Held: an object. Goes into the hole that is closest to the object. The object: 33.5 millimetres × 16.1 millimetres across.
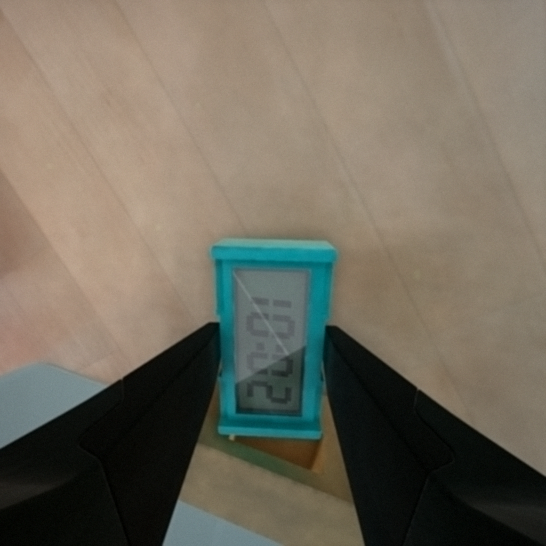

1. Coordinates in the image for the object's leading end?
(270, 417)
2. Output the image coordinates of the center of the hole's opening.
(279, 436)
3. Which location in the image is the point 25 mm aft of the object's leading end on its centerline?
(271, 355)
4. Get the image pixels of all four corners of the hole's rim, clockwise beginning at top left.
(242, 404), (324, 434), (324, 475), (228, 438)
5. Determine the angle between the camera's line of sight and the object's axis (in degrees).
45°
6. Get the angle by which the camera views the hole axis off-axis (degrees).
44°
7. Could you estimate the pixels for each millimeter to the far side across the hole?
2.2
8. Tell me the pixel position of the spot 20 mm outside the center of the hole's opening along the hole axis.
(293, 392)
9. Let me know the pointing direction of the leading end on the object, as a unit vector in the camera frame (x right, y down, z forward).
[-0.02, 0.96, 0.27]
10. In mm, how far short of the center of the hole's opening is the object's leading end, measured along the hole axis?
9.2 mm
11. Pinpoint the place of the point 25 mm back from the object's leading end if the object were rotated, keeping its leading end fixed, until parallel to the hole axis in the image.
(288, 357)
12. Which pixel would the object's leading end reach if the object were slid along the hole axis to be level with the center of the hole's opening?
(264, 436)
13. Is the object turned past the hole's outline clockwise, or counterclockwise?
counterclockwise
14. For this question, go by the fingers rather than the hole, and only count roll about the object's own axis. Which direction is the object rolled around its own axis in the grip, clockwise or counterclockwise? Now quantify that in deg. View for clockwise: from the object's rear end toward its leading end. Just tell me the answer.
Clockwise, 1°
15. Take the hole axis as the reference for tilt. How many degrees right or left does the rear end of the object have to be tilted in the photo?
13° right.
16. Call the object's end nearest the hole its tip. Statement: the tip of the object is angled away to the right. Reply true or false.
true
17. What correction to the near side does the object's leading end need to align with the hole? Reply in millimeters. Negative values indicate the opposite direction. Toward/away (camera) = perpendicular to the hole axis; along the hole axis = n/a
-2.9
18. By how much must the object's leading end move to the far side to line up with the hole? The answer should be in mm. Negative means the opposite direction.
2.9
